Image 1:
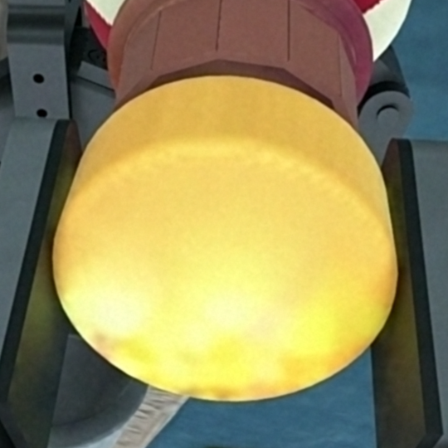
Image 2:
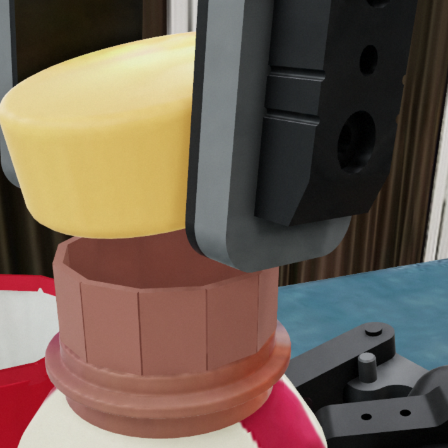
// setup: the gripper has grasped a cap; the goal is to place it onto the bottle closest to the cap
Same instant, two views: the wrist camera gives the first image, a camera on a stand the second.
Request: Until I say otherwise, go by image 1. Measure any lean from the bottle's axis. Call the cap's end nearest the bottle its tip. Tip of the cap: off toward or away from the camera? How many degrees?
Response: Away, 13°

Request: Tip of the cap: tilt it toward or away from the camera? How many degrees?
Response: Toward, 13°

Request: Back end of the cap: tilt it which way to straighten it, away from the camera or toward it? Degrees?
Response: Away from the camera, 13°
